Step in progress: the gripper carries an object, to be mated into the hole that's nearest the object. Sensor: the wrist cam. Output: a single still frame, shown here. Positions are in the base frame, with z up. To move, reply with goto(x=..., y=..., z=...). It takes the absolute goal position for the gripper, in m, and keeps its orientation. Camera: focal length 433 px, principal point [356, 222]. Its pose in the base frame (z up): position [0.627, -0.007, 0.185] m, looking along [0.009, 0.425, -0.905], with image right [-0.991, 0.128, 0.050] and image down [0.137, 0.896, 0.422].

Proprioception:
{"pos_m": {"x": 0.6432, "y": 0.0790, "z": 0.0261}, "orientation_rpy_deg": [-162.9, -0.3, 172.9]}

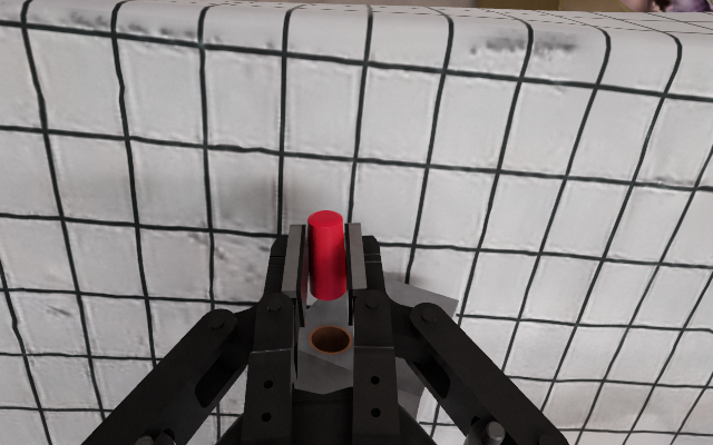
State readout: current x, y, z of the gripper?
{"x": 0.6432, "y": 0.0790, "z": 0.0261}
